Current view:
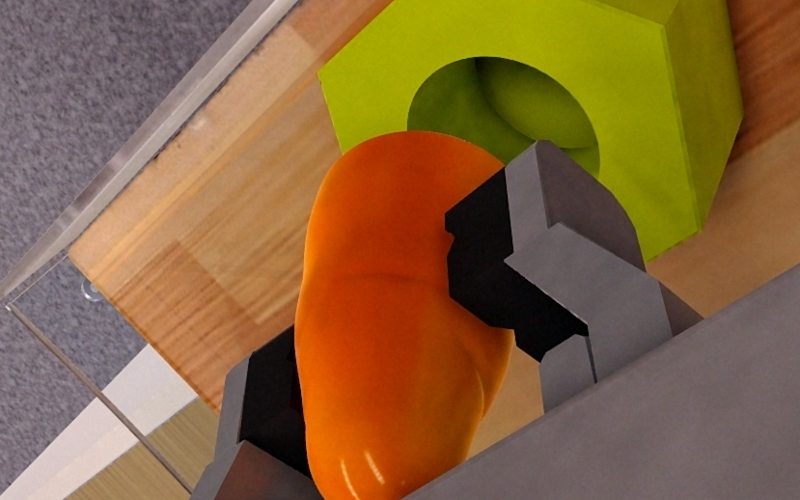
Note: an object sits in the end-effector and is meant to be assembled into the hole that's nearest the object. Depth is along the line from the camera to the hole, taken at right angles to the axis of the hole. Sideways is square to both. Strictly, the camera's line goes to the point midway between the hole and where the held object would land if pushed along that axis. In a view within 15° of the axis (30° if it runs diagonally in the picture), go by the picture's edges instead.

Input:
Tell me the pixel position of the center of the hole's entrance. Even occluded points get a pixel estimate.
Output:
(499, 149)
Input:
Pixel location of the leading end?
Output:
(426, 228)
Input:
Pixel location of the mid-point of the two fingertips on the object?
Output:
(416, 279)
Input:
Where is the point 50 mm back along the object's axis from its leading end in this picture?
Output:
(357, 475)
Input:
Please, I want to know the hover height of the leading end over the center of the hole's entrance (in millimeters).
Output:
29.8 mm
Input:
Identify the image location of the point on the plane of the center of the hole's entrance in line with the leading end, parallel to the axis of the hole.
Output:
(493, 138)
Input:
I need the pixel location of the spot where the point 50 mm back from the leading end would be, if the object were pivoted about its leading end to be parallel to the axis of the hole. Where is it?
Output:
(257, 455)
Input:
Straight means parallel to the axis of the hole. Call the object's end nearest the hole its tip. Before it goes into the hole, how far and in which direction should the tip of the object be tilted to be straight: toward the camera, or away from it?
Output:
7° toward the camera
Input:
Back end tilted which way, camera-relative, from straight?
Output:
Toward the camera.
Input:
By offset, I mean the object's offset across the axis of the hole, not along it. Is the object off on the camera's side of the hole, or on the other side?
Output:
the camera's side
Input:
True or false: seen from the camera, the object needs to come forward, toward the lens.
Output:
False
